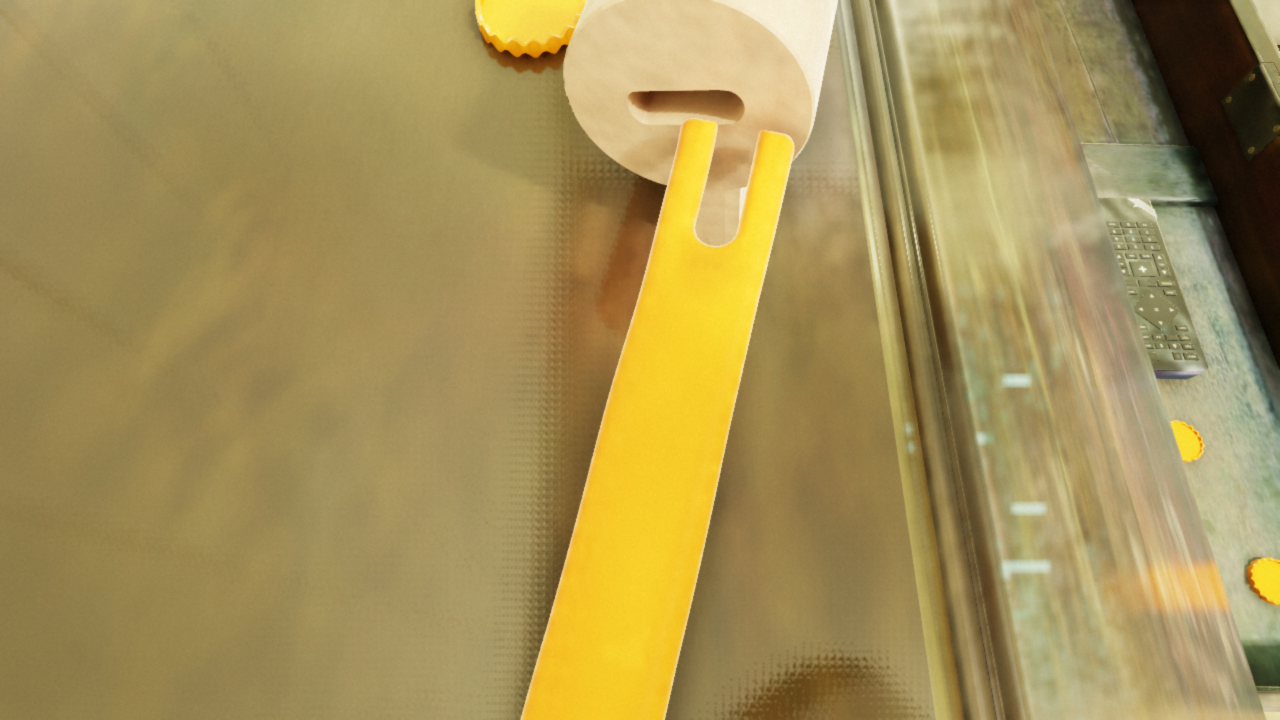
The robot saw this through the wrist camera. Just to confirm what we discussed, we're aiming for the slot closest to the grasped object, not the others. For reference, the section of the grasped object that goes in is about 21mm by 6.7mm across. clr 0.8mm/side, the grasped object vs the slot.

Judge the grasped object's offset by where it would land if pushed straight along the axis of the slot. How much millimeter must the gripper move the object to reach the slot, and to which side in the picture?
10.8 mm to the left

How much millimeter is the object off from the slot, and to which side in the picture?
10.8 mm to the right

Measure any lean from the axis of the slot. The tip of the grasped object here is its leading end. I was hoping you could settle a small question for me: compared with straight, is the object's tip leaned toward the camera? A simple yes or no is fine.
Yes

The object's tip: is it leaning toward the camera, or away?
toward

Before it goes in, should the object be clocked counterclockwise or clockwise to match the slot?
counterclockwise

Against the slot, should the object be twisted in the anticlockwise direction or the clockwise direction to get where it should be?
anticlockwise

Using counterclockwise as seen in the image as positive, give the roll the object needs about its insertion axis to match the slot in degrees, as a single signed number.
14
